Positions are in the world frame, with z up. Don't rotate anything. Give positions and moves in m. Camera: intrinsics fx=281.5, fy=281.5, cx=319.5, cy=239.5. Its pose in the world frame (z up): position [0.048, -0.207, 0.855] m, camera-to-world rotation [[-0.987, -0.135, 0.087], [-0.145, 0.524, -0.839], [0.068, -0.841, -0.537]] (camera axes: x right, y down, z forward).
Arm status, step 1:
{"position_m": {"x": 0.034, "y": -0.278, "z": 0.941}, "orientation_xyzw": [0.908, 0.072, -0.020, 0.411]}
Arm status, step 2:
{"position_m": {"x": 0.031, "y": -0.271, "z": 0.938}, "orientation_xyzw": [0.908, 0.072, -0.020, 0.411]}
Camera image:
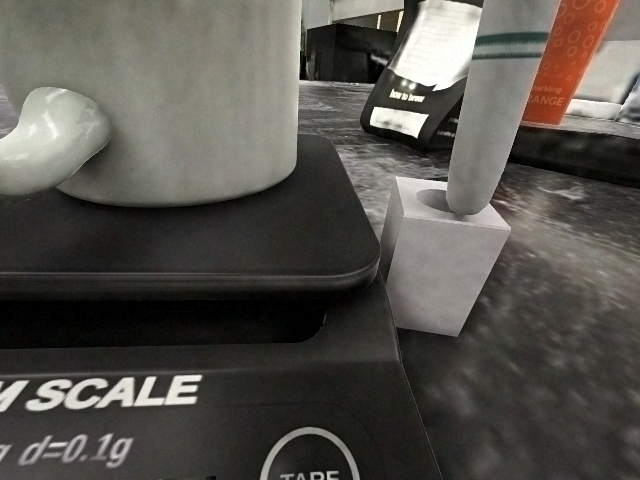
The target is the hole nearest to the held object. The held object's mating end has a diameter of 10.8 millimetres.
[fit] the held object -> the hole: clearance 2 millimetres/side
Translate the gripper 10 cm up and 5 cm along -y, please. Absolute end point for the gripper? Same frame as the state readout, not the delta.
{"x": 0.031, "y": -0.321, "z": 1.038}
